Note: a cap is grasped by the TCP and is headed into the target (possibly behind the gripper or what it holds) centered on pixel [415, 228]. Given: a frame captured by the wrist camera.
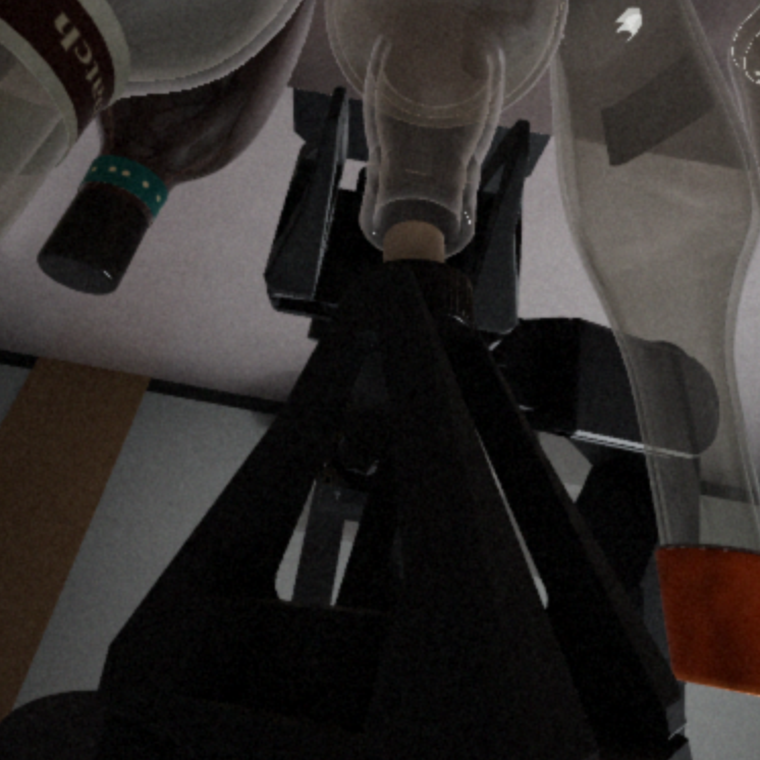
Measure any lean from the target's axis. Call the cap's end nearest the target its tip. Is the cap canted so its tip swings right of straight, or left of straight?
Left

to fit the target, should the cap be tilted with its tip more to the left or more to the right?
right
